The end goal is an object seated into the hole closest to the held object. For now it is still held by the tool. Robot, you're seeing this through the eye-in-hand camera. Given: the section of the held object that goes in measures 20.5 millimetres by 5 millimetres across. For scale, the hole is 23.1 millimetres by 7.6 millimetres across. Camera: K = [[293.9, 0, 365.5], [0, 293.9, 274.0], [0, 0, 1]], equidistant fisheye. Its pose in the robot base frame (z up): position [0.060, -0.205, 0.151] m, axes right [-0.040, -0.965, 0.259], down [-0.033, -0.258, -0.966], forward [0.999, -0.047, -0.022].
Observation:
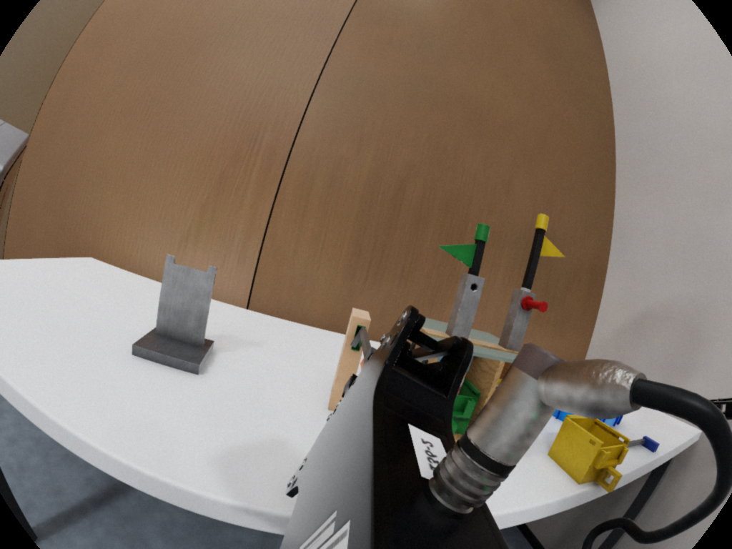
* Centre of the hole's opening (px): (358,338)
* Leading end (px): (358,336)
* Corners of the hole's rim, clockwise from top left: (357,326), (365,327), (359,350), (351,348)
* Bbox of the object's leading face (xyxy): [350, 326, 366, 346]
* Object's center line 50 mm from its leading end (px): (360,351)
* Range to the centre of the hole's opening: 28.4 cm
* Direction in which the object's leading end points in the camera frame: [-0.06, -0.03, 1.00]
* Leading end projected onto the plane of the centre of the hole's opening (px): (358,336)
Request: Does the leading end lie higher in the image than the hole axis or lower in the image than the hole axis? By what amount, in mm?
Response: Higher, 2.3 mm
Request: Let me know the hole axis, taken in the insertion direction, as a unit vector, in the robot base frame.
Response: [1.00, 0.00, 0.00]
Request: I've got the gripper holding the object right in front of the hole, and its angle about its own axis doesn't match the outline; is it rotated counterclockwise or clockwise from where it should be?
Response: It's rotated 18° clockwise from where it should be.
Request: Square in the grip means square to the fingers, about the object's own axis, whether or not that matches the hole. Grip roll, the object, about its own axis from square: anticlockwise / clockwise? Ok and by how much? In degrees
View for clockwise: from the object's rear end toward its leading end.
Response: 0 deg
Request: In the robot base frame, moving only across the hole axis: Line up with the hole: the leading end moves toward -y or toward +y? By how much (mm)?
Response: -y, 0.6 mm
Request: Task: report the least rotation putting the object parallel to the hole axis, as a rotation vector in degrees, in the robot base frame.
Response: [0, 0, -1]
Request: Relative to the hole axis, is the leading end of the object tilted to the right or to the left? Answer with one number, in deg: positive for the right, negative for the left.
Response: -1
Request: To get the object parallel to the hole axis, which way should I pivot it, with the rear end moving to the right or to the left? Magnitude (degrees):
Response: Left, 1 deg
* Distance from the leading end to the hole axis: 2.3 mm
